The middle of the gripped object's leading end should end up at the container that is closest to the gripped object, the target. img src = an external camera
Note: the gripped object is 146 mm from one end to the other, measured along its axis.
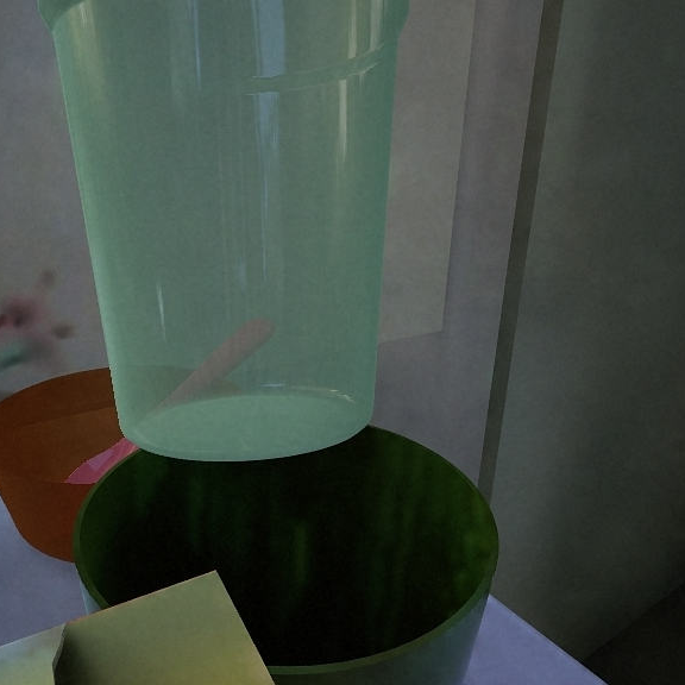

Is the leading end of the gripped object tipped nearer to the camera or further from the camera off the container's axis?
Nearer
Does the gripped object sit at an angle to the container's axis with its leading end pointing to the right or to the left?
Right
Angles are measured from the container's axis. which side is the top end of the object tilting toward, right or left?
left
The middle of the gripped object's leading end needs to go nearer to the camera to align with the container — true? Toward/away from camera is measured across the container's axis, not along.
Yes
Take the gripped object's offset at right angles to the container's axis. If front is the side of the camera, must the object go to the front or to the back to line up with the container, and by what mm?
To the front, 18.4 mm.
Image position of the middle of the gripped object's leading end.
[249, 422]
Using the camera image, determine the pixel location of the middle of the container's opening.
[287, 502]
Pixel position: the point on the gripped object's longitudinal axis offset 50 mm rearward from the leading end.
[237, 184]
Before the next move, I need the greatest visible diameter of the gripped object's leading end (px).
249 px
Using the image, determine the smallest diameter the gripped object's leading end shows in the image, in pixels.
71 px
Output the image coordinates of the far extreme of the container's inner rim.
[283, 416]
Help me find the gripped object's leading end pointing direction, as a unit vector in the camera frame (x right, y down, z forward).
[0.03, 0.99, 0.15]
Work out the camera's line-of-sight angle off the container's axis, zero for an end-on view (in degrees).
56.3°
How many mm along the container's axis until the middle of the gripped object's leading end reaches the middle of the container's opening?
8.1 mm
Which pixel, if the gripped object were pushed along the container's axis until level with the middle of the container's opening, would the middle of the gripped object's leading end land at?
[249, 455]
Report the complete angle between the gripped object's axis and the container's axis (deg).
10.2°
